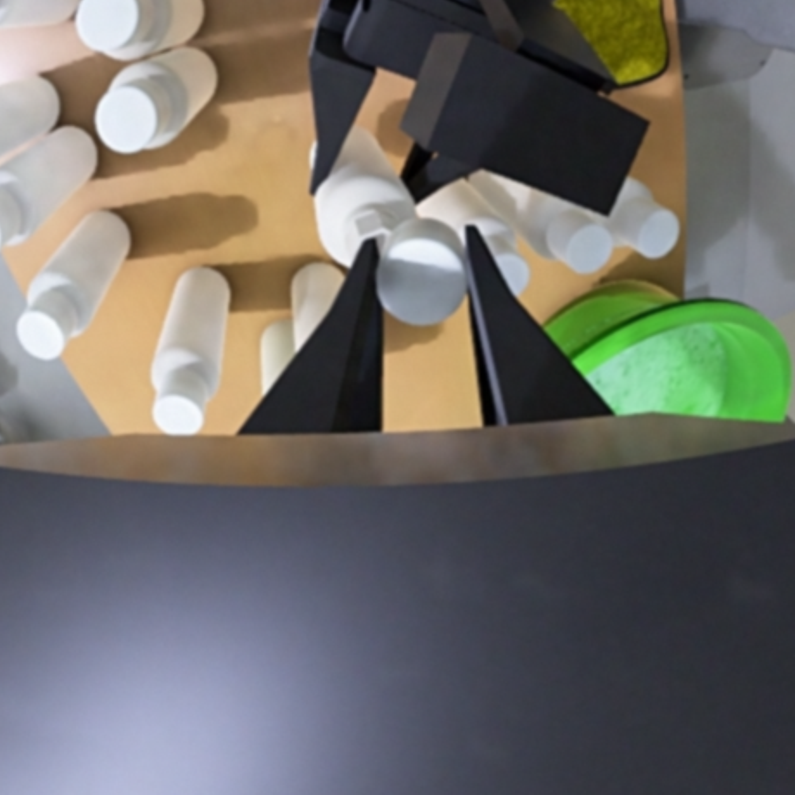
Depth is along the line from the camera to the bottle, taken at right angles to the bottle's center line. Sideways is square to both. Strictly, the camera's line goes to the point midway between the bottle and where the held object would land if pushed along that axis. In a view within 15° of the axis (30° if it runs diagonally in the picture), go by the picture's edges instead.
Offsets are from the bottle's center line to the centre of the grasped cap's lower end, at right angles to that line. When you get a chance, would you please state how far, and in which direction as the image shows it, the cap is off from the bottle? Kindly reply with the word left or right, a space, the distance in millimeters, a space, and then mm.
right 12.0 mm
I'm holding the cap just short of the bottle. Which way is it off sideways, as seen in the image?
Right.
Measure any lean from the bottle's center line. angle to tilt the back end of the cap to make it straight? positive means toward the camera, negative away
-12°
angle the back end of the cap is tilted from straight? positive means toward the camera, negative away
+12°
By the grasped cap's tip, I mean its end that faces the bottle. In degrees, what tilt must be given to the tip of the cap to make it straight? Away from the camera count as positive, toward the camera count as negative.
-12°
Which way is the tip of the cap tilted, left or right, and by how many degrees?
Right, 11 degrees
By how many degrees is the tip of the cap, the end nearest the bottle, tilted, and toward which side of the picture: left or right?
11° to the right
